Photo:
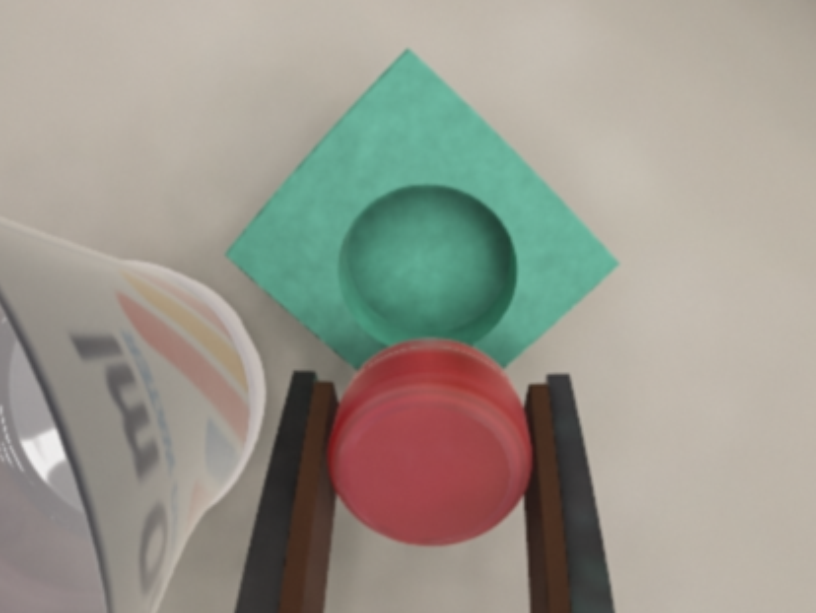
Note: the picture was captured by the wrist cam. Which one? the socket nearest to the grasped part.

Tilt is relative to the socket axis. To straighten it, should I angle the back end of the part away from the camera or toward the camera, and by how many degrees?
Away from the camera, 5 degrees
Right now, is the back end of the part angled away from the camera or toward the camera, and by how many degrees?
Toward the camera, 5 degrees
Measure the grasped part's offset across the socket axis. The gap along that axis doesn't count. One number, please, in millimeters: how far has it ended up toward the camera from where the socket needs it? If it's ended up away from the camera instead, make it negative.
-22.5 mm
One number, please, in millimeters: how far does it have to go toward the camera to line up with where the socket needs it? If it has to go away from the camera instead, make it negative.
+22.5 mm
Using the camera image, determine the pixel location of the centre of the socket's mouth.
(427, 274)
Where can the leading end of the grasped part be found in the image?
(431, 420)
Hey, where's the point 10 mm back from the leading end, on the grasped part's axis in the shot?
(430, 449)
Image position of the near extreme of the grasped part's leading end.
(436, 336)
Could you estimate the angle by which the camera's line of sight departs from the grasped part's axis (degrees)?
29°
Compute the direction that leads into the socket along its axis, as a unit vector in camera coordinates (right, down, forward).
[0.02, -0.34, 0.94]
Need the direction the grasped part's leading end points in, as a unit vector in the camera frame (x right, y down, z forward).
[0.02, -0.26, 0.97]
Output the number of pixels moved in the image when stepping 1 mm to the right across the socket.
5.4
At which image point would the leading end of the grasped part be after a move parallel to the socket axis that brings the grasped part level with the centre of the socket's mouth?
(432, 381)
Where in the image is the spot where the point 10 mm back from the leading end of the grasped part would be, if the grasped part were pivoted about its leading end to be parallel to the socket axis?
(430, 454)
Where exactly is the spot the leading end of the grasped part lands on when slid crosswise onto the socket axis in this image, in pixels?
(424, 302)
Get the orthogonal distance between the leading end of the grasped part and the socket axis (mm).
22.6 mm
